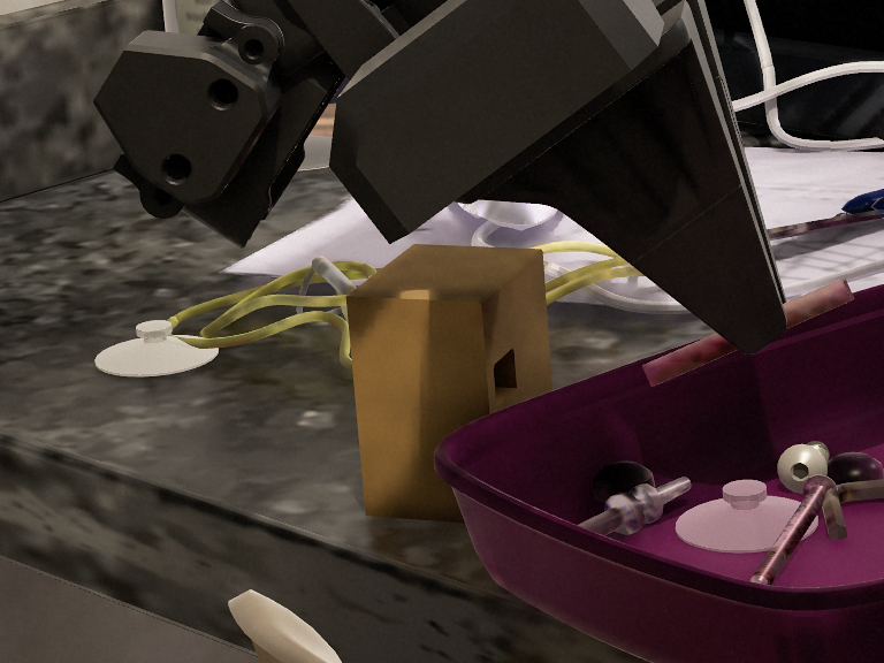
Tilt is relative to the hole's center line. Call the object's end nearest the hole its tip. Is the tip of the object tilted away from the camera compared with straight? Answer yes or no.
no
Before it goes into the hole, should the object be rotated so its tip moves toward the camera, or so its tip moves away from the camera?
It should be rotated so its tip moves away from the camera.
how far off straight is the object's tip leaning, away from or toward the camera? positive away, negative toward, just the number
-8°
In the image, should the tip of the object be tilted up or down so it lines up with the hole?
up
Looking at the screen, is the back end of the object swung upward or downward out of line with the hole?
upward
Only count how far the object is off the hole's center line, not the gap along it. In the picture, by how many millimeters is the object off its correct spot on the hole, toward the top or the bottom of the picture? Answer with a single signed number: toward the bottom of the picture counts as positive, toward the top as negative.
-2.1 mm
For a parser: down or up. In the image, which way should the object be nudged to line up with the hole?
down
